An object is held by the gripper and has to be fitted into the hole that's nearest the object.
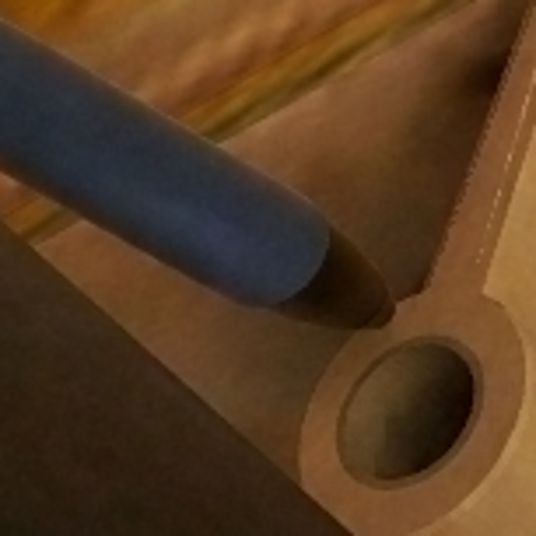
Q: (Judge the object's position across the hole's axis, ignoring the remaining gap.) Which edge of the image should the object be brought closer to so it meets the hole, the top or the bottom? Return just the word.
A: bottom

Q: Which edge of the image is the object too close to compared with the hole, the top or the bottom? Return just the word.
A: top

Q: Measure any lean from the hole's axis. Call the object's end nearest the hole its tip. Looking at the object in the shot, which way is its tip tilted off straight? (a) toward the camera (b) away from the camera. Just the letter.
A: b

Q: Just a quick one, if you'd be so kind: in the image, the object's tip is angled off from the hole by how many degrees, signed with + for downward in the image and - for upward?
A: -5.6°

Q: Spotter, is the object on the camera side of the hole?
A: No

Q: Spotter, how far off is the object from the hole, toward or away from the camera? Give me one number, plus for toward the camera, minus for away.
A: -5.0 mm
